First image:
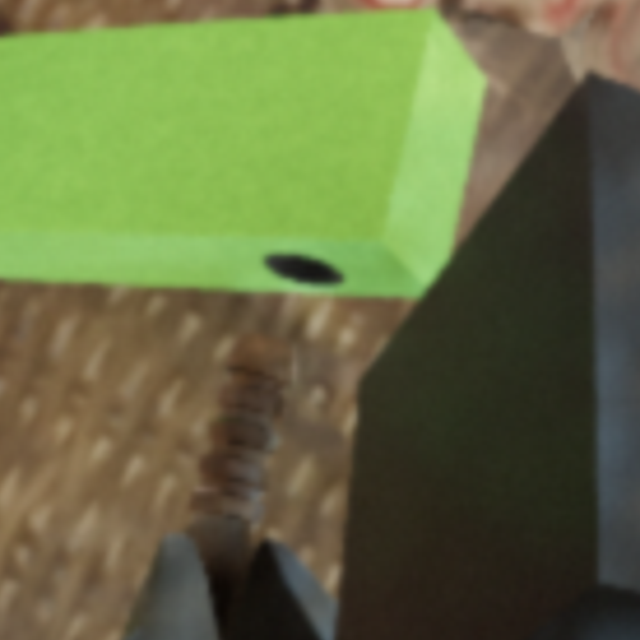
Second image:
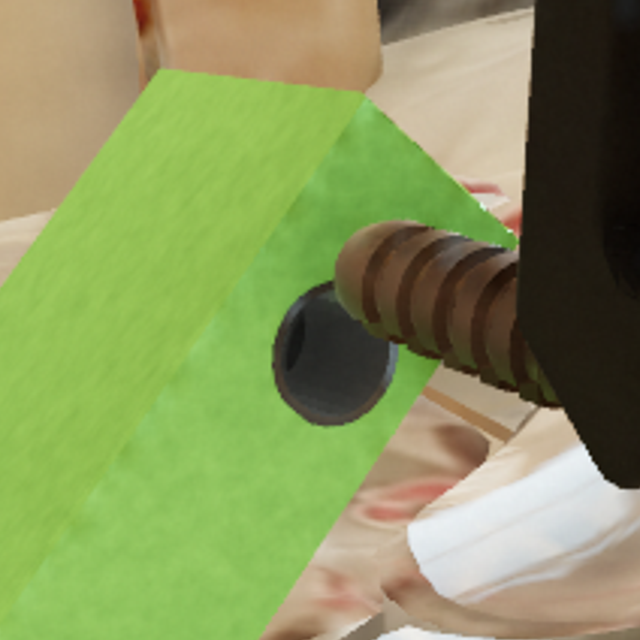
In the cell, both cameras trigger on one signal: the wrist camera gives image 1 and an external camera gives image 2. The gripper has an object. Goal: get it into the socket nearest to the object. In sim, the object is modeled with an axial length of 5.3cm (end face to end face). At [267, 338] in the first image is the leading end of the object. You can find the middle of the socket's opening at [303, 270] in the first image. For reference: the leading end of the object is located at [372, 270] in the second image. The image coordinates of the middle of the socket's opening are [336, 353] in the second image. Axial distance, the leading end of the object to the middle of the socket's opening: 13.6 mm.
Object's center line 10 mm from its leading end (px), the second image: [450, 298]

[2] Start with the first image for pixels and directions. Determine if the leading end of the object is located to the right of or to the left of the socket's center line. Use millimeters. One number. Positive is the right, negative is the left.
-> -2

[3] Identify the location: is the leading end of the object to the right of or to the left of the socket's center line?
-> Left
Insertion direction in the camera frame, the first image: [0.22, -0.91, 0.35]
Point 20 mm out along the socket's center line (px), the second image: [478, 390]
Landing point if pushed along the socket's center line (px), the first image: [291, 242]
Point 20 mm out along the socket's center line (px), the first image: [269, 406]

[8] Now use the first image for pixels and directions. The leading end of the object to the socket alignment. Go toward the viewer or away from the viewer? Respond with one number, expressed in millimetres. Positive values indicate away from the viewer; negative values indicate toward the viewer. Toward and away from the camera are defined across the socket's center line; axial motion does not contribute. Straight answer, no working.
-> 10
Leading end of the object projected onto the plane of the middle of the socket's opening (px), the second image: [279, 251]

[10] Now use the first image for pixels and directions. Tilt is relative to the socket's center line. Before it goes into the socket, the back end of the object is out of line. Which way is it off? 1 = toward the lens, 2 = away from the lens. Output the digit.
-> 2

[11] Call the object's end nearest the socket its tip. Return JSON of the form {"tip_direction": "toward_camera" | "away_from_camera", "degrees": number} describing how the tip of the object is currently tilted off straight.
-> {"tip_direction": "toward_camera", "degrees": 5}
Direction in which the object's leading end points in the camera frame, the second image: [-0.60, -0.11, 0.79]

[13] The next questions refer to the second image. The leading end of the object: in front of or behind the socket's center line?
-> In front

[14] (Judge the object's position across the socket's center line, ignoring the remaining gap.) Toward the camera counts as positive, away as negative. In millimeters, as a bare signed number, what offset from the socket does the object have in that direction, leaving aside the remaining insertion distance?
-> 7
